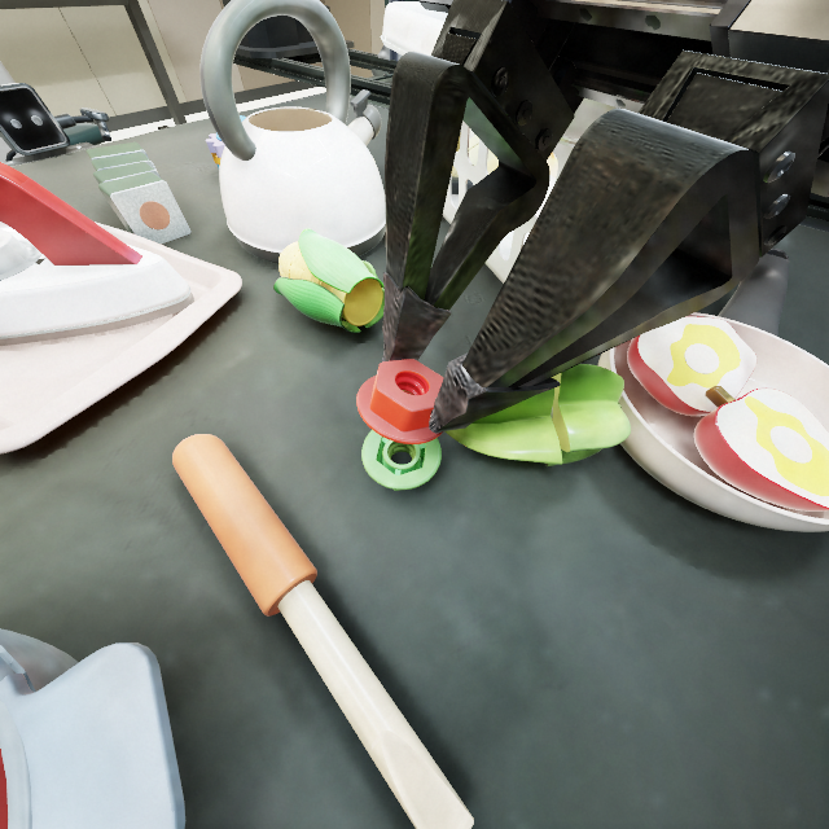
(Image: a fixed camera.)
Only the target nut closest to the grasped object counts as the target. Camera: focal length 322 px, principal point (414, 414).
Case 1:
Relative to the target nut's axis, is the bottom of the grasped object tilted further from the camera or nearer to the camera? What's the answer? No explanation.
nearer
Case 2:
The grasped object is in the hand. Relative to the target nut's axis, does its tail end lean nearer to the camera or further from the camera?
further
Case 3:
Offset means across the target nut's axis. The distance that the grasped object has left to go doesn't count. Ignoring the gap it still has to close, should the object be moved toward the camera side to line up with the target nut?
Yes
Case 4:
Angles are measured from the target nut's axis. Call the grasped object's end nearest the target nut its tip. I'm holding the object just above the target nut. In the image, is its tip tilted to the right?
No
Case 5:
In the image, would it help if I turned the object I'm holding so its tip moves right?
Yes
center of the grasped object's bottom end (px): (402, 408)
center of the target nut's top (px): (401, 450)
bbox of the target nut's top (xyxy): [362, 417, 441, 488]
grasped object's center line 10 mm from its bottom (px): (410, 388)
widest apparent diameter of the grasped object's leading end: 94 px
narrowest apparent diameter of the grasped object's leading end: 65 px
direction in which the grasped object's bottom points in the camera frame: [-0.28, 0.66, 0.70]
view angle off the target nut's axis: 28 degrees
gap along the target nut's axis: 26 mm
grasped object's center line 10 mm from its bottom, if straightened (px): (403, 391)
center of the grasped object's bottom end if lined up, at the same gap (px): (402, 415)
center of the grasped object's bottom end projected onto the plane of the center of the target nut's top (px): (401, 443)
